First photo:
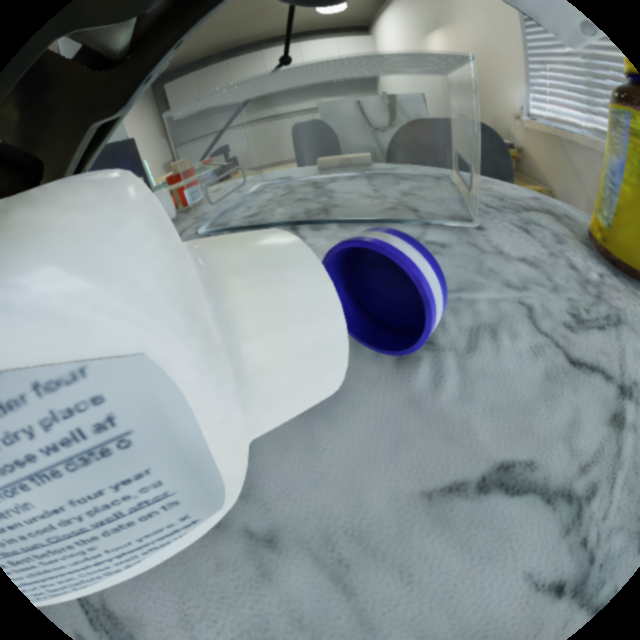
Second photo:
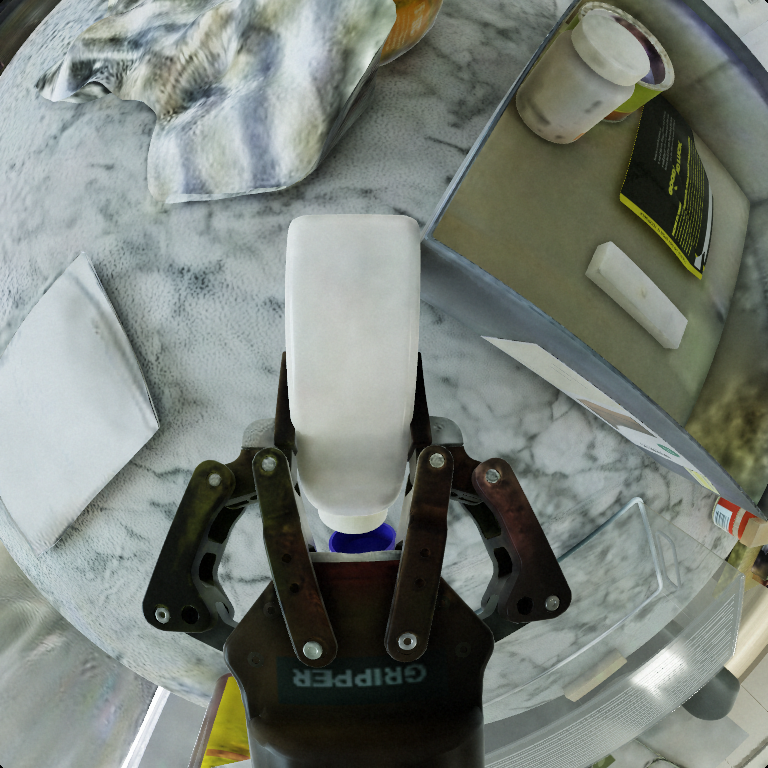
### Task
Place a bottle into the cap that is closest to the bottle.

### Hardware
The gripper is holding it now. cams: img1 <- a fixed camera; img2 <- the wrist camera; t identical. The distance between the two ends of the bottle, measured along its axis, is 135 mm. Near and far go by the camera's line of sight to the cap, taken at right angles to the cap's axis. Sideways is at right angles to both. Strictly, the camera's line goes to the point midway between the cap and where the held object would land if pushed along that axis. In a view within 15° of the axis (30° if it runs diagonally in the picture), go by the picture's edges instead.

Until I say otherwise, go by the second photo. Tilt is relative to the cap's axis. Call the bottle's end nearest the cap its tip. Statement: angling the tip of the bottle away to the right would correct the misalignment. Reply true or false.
true
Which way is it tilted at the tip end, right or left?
left
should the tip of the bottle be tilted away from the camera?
no
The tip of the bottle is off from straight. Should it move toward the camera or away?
toward
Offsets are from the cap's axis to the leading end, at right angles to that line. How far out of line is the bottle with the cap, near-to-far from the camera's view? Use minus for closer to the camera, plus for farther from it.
-16.1 mm
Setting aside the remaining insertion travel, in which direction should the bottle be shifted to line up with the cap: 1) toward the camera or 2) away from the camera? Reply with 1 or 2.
2
